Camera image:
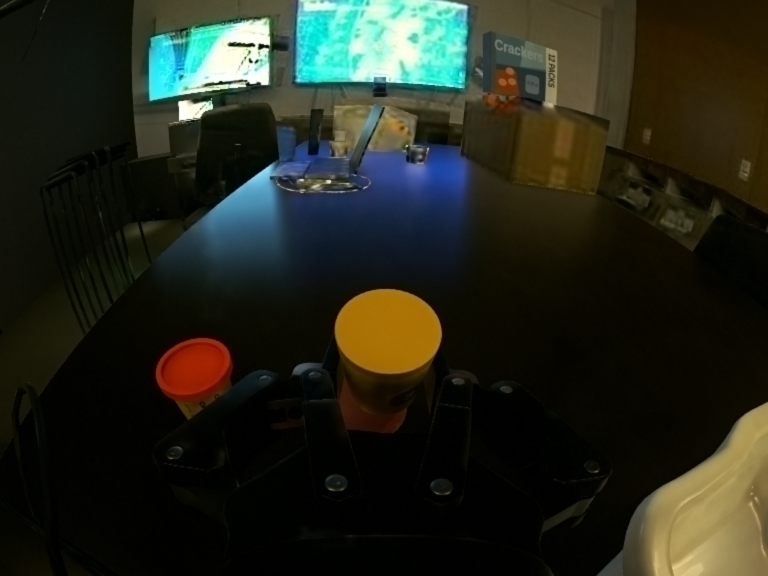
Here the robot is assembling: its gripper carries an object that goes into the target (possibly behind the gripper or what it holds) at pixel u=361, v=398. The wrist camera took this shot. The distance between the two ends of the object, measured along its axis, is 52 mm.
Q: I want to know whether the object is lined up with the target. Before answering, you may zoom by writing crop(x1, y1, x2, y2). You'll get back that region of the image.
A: crop(300, 230, 520, 450)
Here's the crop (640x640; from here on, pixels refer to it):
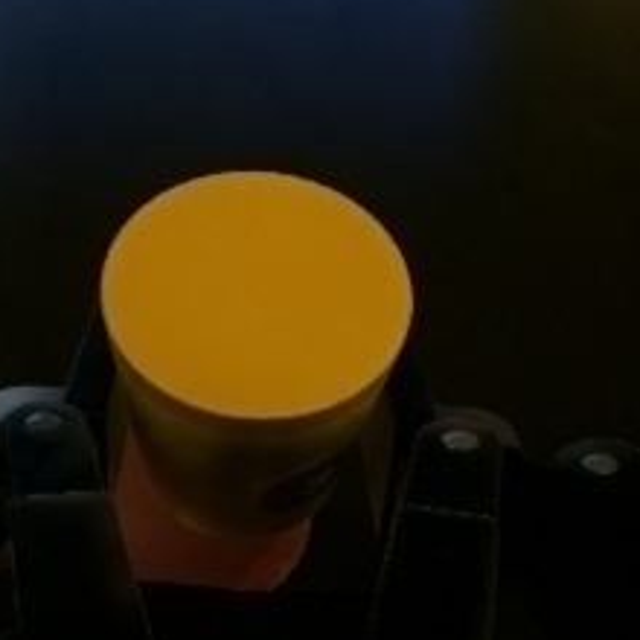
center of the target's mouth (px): (177, 488)
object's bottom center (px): (241, 451)
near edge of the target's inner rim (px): (171, 582)
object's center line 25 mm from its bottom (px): (248, 381)
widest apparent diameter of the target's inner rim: 228 px
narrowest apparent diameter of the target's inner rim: 172 px
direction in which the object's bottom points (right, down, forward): [-0.05, 0.70, 0.71]
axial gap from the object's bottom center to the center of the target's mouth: 0.0137 m
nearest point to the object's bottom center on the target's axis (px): (177, 442)
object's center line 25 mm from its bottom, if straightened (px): (248, 353)
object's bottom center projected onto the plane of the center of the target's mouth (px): (238, 496)
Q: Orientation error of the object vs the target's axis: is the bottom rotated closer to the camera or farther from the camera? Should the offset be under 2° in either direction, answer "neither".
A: farther
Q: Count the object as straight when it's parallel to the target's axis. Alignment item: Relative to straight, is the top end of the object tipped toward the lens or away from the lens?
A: The top end is tipped 14° toward the lens.
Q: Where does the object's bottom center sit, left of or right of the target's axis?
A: right
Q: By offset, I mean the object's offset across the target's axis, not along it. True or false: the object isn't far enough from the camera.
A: True
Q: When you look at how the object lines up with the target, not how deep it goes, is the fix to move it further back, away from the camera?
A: Yes
